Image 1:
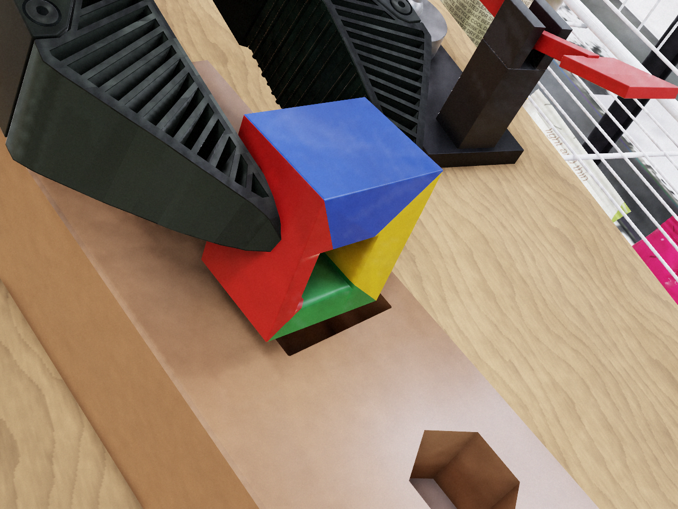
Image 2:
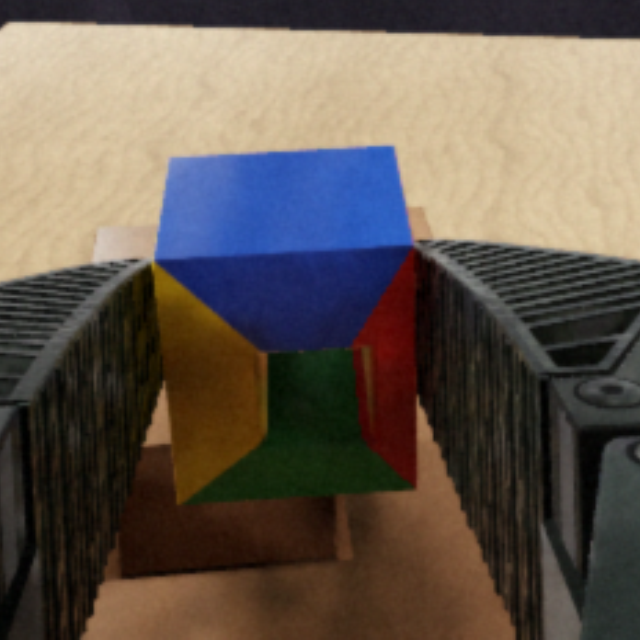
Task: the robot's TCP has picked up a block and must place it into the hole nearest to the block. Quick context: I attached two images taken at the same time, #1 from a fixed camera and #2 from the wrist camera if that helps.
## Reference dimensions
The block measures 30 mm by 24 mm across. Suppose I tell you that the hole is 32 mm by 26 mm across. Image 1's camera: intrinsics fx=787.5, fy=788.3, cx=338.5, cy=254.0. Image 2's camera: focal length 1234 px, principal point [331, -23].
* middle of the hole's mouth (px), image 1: [308, 287]
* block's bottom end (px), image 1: [290, 280]
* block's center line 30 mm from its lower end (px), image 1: [336, 168]
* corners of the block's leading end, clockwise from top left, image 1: [200, 259], [311, 228], [376, 301], [265, 343]
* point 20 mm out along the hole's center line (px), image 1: [341, 227]
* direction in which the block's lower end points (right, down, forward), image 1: [-0.32, 0.71, 0.62]
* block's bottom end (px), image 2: [296, 432]
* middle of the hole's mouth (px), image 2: [223, 500]
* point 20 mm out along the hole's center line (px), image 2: [215, 368]
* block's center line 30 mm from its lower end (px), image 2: [285, 239]
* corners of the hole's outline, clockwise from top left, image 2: [110, 448], [333, 430], [353, 559], [93, 582]
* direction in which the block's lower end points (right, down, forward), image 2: [0.04, 0.93, 0.36]
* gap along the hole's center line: 9 mm
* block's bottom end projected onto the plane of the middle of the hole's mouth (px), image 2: [298, 487]
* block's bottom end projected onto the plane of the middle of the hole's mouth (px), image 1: [277, 305]
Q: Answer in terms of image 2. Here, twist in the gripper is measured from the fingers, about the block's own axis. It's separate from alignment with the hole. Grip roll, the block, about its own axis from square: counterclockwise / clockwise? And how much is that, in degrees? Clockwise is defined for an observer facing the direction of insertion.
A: clockwise, 0.5 degrees
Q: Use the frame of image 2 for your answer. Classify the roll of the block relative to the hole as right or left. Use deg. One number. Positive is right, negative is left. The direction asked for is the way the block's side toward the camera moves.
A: -2.8
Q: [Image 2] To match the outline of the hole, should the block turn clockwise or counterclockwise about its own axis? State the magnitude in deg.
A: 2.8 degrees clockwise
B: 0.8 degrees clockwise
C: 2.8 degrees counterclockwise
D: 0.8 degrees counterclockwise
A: C
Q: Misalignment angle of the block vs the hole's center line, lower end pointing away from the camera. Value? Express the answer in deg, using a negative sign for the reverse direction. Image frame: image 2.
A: 5.2
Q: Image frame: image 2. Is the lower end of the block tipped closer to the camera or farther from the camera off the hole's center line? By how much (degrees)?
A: farther, 5.2 degrees
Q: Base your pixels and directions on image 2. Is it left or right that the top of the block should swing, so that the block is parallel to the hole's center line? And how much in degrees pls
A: right, 1.0 degrees
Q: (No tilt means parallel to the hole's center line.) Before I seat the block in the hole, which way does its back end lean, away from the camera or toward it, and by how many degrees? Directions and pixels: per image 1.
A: Away from the camera, by 3.5 degrees.
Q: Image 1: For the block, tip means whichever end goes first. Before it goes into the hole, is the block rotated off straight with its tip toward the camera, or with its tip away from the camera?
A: It's rotated with its tip toward the camera.
